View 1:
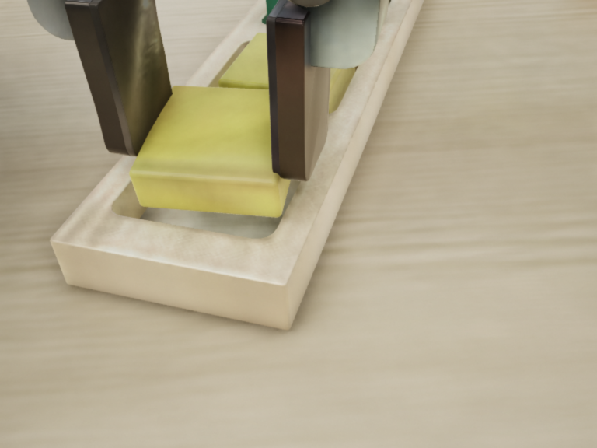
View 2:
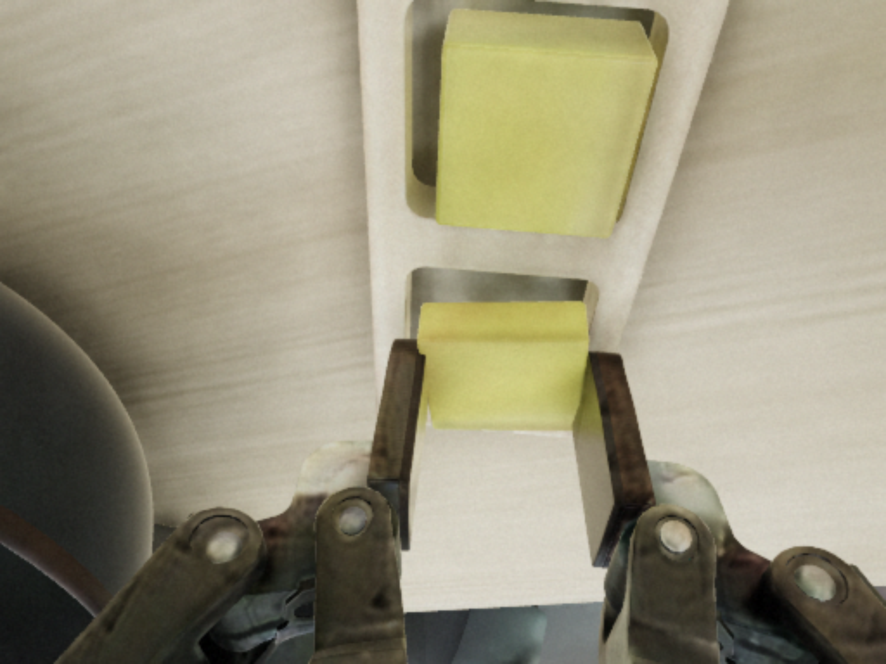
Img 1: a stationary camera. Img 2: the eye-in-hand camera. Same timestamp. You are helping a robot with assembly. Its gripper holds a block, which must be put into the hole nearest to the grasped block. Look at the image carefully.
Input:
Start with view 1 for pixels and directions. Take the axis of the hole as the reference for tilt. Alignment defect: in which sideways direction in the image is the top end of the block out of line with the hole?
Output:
Left

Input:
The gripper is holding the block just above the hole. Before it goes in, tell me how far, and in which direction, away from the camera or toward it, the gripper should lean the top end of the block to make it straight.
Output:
6 degrees, away from the camera

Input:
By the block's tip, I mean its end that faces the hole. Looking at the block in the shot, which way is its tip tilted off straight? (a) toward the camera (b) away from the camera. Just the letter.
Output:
b

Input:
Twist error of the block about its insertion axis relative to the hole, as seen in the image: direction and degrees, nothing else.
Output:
counterclockwise 7°

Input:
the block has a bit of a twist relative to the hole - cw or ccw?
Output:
ccw

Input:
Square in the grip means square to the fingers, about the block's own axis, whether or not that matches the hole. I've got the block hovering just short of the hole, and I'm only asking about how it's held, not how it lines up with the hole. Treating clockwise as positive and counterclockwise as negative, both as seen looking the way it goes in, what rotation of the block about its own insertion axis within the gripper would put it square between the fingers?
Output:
6°

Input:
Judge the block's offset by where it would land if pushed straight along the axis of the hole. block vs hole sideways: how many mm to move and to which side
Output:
2.1 mm, left

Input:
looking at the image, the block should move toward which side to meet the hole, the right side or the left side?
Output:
the left side

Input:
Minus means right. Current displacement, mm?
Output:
-2.1 mm
